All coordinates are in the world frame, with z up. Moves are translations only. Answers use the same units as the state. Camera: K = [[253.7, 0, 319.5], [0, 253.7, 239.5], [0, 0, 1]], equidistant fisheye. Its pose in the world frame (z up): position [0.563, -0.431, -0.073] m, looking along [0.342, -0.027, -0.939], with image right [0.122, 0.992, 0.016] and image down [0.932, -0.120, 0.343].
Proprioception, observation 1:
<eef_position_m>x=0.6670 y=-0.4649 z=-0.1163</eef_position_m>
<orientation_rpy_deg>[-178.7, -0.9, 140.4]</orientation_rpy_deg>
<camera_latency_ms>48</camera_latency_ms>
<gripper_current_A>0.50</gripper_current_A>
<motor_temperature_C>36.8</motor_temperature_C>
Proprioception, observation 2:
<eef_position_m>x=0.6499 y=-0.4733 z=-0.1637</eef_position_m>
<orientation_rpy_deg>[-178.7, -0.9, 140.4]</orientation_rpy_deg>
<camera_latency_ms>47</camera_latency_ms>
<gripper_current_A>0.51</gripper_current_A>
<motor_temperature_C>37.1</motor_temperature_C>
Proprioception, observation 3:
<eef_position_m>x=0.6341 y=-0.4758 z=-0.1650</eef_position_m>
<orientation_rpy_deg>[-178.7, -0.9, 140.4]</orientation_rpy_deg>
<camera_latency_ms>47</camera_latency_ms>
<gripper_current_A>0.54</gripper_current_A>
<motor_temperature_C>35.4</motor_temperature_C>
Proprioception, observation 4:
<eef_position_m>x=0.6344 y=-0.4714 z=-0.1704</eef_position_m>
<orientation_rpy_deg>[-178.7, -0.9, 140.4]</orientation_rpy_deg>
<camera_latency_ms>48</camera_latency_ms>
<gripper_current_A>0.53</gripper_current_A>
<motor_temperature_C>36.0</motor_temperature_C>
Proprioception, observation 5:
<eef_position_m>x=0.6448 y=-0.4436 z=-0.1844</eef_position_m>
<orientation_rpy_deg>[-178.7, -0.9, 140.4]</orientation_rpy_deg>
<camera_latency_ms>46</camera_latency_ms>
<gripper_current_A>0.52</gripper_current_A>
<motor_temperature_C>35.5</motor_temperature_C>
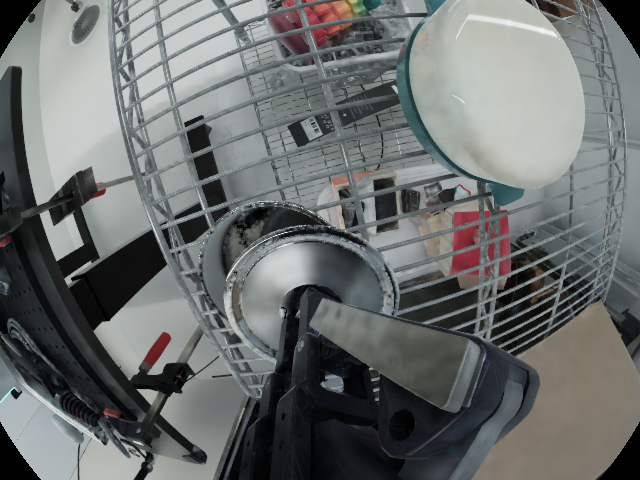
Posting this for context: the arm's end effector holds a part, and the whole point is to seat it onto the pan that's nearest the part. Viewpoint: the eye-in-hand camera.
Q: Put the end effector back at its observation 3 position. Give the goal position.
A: x=0.6341 y=-0.4758 z=-0.1650
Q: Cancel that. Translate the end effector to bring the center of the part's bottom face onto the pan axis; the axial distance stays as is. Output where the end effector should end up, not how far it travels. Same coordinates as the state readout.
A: x=0.6343 y=-0.4658 z=-0.1844
